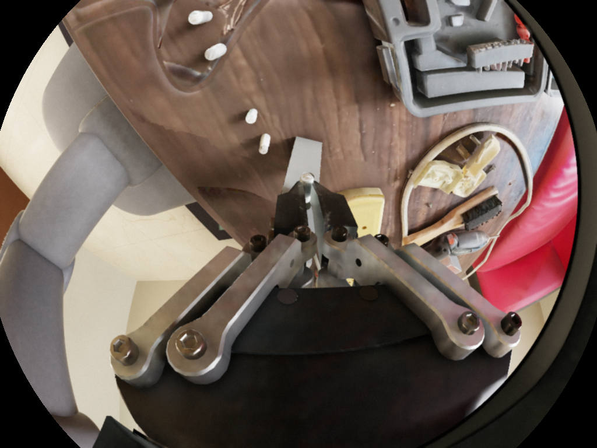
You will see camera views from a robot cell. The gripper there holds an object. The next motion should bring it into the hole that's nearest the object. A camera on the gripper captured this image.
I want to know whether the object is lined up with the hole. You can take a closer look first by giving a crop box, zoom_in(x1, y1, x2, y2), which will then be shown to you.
zoom_in(230, 150, 330, 250)
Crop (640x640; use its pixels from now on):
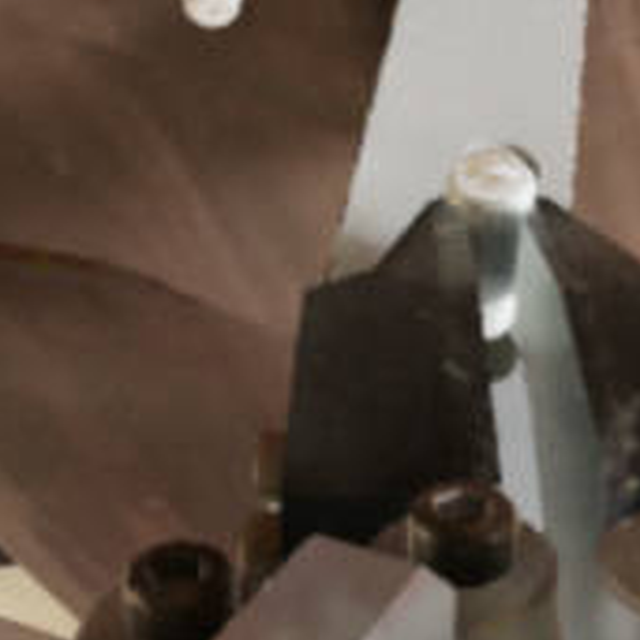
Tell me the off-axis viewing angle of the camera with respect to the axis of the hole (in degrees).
43°
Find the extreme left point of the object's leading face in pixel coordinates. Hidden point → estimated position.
[446, 310]
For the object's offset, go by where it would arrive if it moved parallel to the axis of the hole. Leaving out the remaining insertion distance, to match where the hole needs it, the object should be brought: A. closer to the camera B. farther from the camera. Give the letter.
A
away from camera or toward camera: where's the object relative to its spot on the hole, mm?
away from camera, 4 mm
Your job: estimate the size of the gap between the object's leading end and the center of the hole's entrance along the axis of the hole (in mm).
1 mm
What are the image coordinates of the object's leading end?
[479, 318]
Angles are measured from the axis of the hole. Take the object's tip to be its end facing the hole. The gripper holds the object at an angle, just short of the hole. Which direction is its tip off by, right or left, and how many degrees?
Right, 9 degrees
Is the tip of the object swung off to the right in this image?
Yes.
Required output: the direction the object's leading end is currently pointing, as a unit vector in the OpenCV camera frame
[-0.04, 0.58, 0.81]
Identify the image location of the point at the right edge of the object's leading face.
[512, 325]
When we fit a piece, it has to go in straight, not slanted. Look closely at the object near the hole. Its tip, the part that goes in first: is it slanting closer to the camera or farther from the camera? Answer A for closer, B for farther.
B
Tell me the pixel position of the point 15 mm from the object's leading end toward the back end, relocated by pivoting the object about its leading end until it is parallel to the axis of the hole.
[515, 211]
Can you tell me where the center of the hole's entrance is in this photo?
[474, 348]
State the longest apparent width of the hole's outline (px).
91 px
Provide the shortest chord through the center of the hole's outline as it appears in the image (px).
66 px
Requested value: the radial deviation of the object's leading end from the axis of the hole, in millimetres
4 mm
